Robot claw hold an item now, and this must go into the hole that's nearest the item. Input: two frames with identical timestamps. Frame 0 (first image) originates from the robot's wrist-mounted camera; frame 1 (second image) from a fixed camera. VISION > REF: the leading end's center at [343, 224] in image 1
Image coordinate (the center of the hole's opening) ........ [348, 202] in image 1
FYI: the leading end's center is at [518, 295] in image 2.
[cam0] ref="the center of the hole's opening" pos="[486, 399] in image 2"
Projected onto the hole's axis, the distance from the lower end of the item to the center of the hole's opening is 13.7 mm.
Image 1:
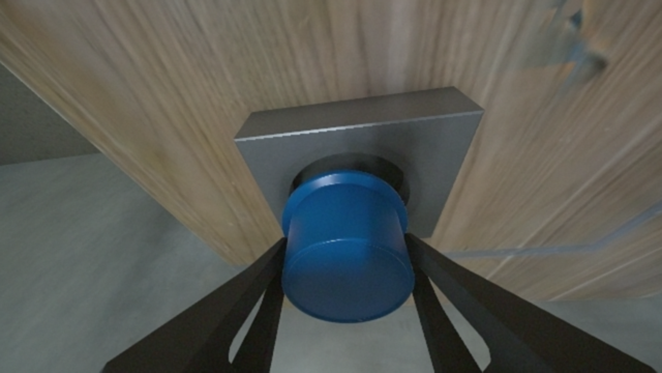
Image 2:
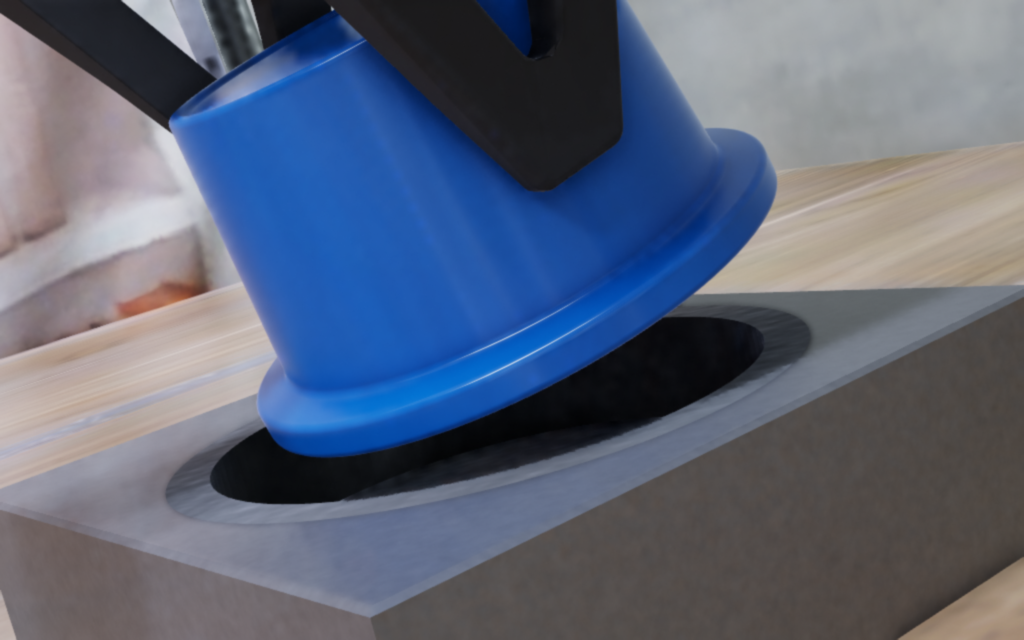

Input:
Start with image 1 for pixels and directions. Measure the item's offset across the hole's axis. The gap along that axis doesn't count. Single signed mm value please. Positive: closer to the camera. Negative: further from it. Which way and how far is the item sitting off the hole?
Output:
-7.2

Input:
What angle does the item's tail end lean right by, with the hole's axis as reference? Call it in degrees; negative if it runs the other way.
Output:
0.6

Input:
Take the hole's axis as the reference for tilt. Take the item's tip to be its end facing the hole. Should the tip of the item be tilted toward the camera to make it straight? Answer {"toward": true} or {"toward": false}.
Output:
{"toward": true}

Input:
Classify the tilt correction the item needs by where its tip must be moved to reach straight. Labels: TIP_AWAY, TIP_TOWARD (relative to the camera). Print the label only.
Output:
TIP_TOWARD
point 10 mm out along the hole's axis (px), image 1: [349, 213]
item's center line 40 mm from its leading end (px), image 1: [346, 277]
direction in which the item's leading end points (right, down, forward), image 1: [0.02, -0.48, 0.88]
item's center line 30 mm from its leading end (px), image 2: [421, 113]
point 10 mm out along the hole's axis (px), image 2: [469, 334]
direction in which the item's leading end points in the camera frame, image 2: [0.45, 0.84, 0.30]
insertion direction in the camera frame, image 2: [0.24, 0.96, 0.17]
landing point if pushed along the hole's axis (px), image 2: [540, 384]
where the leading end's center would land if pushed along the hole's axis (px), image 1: [343, 208]

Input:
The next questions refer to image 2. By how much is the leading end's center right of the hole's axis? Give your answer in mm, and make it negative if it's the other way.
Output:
8.3

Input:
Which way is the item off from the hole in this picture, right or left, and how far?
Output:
Right, 8.3 mm
